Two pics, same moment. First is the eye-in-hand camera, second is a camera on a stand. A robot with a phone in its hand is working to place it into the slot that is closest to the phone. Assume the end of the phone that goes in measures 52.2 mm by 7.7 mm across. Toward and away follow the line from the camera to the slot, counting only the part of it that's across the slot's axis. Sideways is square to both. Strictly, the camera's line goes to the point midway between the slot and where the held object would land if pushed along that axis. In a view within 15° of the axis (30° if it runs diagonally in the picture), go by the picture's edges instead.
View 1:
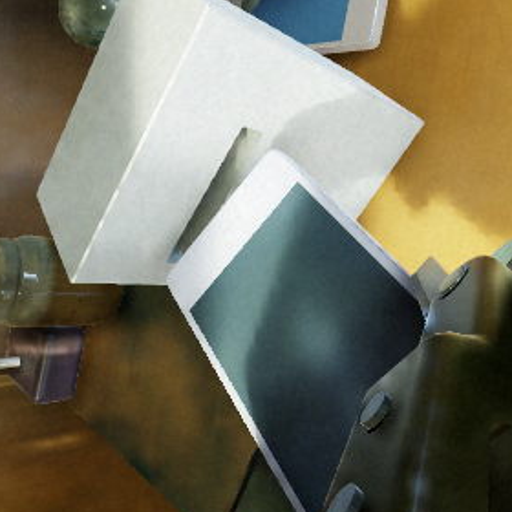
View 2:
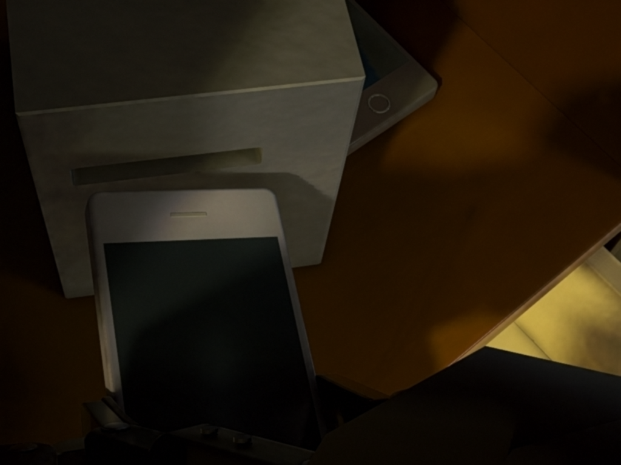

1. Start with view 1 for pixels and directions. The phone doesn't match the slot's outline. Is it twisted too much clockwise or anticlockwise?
clockwise

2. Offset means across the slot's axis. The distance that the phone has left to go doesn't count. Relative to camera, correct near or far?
Far
